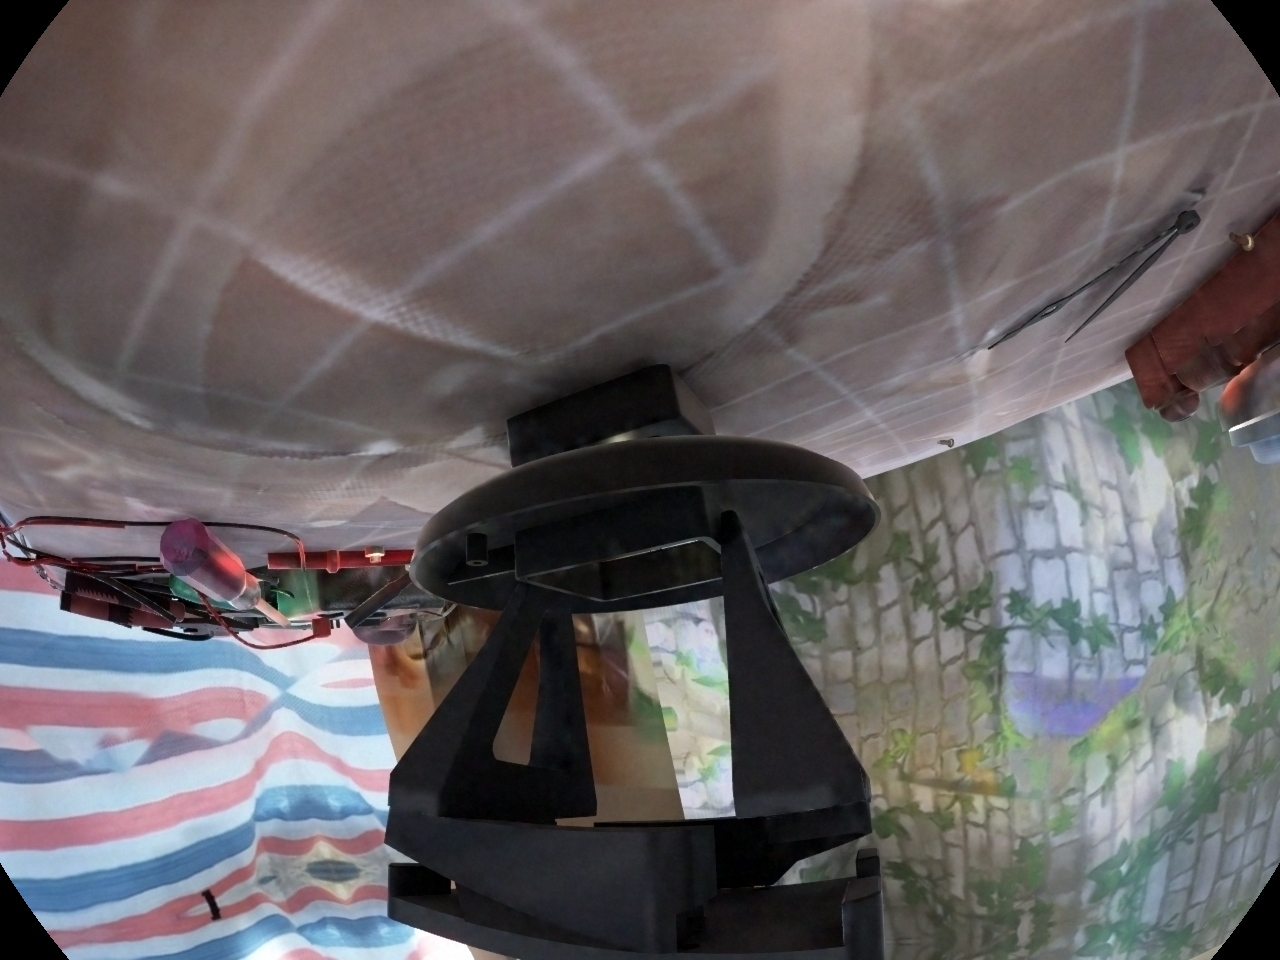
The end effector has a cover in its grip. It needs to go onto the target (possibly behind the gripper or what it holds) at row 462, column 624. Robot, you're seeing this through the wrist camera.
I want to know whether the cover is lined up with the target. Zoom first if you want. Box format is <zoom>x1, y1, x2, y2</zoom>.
<zoom>270, 210, 930, 870</zoom>
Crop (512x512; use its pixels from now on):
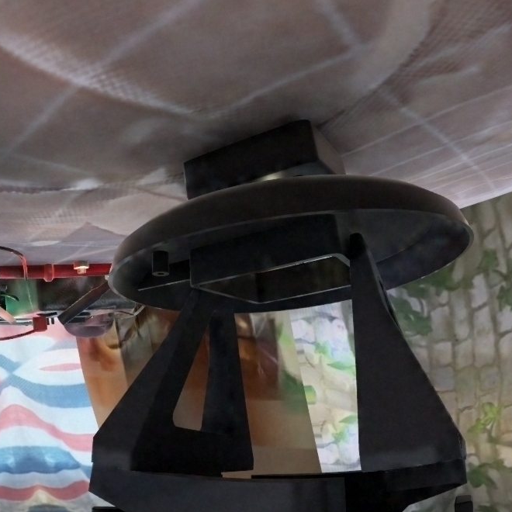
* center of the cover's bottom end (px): x=283, y=248
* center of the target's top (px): x=274, y=195
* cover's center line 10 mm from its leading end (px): x=286, y=274
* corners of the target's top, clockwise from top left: x=181, y=202, x=316, y=157, x=352, y=190, x=247, y=220
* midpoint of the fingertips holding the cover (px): x=283, y=260
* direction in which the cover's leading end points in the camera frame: [-0.12, -0.91, 0.39]
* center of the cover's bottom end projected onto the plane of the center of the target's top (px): x=275, y=205
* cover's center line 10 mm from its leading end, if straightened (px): x=288, y=274
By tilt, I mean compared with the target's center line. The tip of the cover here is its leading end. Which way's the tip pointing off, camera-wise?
Away from the camera.
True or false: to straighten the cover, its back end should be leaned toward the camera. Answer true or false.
false
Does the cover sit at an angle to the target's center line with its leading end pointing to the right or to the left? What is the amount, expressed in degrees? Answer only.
right, 4°
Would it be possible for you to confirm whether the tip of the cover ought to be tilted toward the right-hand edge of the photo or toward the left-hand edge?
It ought to be tilted toward the left-hand edge.
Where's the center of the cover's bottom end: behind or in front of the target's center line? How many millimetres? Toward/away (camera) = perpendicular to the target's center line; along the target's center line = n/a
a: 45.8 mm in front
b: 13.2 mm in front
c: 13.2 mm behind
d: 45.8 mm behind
c
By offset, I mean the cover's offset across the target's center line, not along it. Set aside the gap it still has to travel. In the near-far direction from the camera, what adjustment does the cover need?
Move it nearer the camera.
